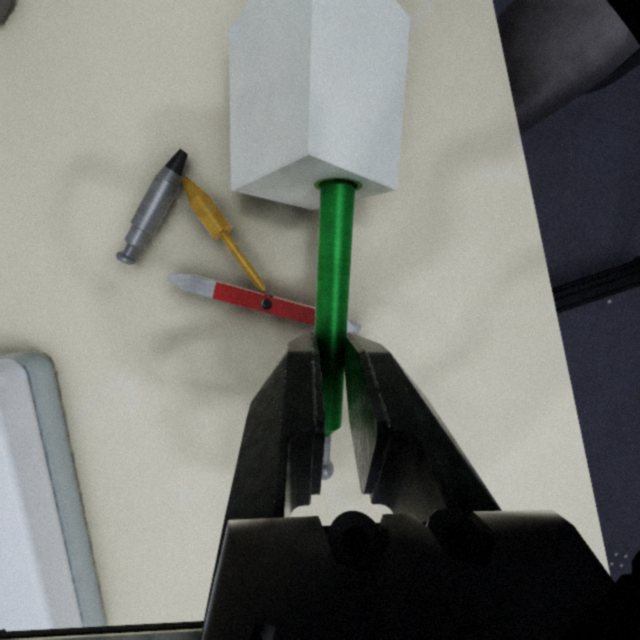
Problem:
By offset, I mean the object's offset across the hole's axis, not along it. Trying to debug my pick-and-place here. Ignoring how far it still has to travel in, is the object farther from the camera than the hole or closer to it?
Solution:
Closer
